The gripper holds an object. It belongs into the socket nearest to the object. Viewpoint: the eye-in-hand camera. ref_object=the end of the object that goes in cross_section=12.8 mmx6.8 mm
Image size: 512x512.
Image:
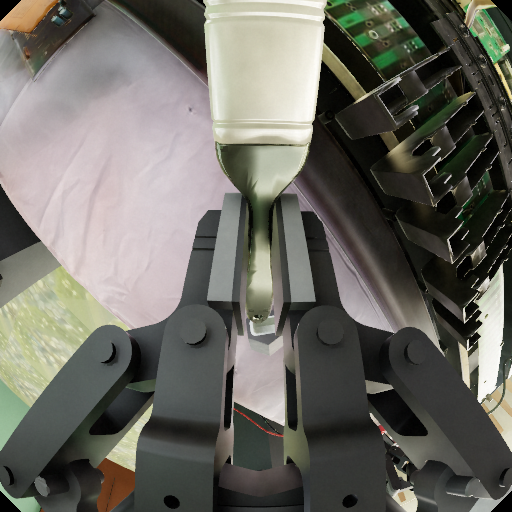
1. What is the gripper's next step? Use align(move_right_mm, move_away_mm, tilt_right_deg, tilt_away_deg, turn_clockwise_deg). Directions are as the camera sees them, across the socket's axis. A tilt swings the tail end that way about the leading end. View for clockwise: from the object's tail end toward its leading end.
align(4.1, 2.8, -4, 4, -7)

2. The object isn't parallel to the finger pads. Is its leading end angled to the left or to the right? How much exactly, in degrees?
0 deg

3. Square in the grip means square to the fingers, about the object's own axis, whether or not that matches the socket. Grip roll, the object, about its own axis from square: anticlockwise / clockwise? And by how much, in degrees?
1 deg anticlockwise
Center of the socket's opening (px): (265, 325)
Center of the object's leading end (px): (257, 319)
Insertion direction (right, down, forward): [0.08, 0.66, 0.74]
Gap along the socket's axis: 16.0 mm
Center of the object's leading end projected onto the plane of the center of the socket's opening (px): (259, 330)
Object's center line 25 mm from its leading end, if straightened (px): (254, 296)
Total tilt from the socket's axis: 6 deg
